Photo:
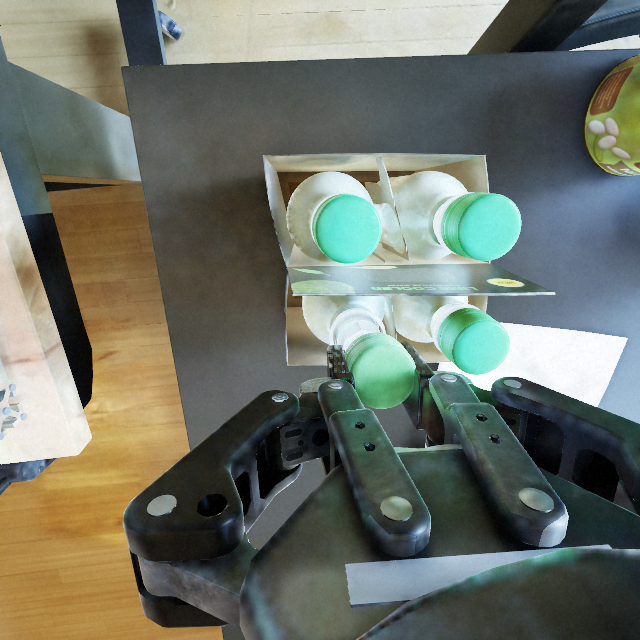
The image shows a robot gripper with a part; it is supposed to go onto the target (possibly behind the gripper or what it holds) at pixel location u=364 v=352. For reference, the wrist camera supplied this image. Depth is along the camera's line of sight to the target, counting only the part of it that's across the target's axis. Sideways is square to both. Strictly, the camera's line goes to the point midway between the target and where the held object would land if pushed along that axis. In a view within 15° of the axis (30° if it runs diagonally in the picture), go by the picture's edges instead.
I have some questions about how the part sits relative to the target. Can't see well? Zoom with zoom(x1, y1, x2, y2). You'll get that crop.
zoom(320, 290, 440, 410)
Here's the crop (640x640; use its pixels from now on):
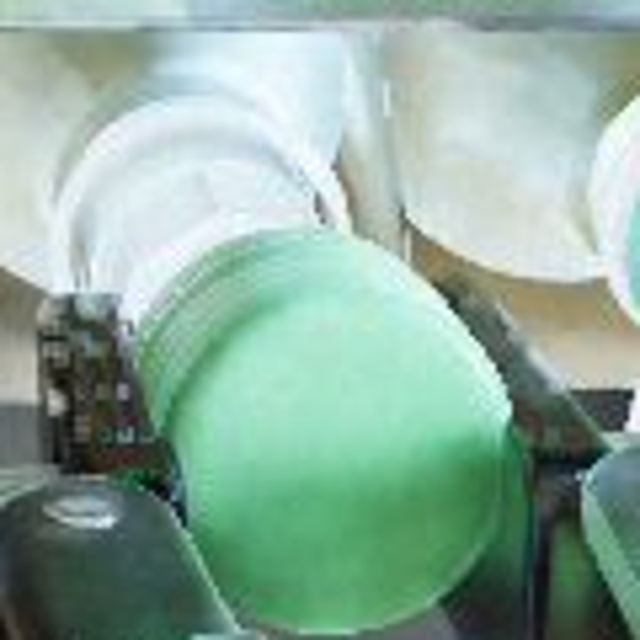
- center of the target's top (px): (239, 333)
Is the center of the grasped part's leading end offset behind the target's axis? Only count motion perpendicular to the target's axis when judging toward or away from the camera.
yes
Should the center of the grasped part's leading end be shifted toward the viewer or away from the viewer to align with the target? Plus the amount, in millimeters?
toward, 3.2 mm
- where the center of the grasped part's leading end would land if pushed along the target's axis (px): (273, 358)
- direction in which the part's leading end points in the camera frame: [-0.06, -0.19, 0.98]
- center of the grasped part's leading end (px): (289, 391)
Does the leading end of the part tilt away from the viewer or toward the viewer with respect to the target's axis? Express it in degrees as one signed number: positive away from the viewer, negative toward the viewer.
6.5
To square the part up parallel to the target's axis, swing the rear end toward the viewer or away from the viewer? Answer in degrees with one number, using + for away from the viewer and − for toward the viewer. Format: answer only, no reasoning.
6.5
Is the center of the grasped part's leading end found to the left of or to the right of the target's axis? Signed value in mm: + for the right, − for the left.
1.6
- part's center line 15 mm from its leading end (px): (331, 456)
